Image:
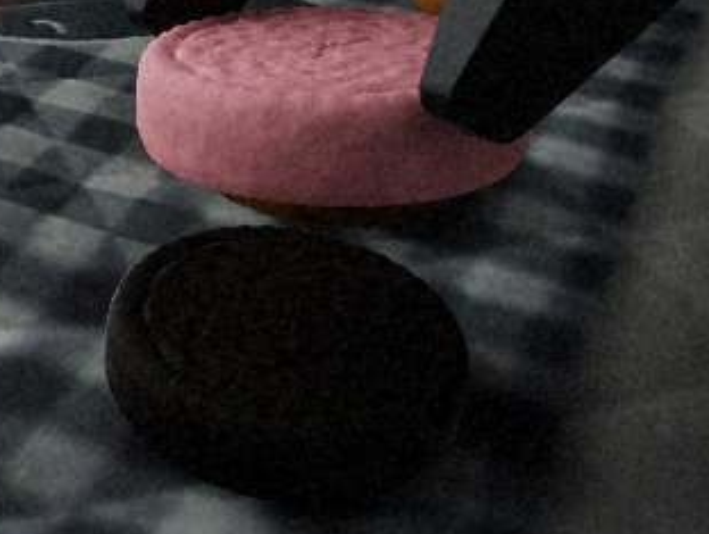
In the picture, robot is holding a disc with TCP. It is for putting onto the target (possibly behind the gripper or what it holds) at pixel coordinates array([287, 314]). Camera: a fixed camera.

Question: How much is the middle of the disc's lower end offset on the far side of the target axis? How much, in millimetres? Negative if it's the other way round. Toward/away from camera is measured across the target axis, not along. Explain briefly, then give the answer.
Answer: Bottom at x=326, y=139, target at x=287, y=314
Gap along the axis ≈ 25.3 mm
Pushed straight on, it lands at x=294, y=330
Its miss has a component of 14.6 px to the near side
Scale that way ≈ 5.11 px/mm
Offset = 14.6 / 5.11 = 2.9 mm
Answer: -2.9
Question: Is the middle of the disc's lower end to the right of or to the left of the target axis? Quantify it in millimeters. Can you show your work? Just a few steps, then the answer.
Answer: Bottom at x=326, y=139, target at x=287, y=314
Gap along the axis ≈ 25.3 mm
Pushed straight on, it lands at x=294, y=330
Its miss has a component of 8.8 px right
Scale that way ≈ 8.86 px/mm
Offset = 8.8 / 8.86 = 1.0 mm
Answer: Right, 1.0 mm
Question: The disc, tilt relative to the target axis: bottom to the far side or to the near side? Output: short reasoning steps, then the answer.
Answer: If it were straight, the disc would be seen about 62° from end-on
It's seen about 71° from end-on
Its upper end leans 71 - 62 = 9° to the far side, so its bottom points to the near side
Answer: Near side
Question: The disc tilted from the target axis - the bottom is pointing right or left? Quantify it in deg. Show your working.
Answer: Bottom at x=326, y=139
10 mm back along its center line: x=330, y=47
If it were straight, that would be at x=341, y=53
The difference has a component of 12.0 px left
At about 10.11 px/mm, that's 12.0 / 10.11 = 1.2 mm
Its upper end leans asin(1.2 / 10) = 7° that way, so its bottom points right
Answer: Right, 7°
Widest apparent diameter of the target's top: 358 px
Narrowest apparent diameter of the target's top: 206 px
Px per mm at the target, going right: 8.8
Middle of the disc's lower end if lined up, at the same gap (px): x=319, y=125
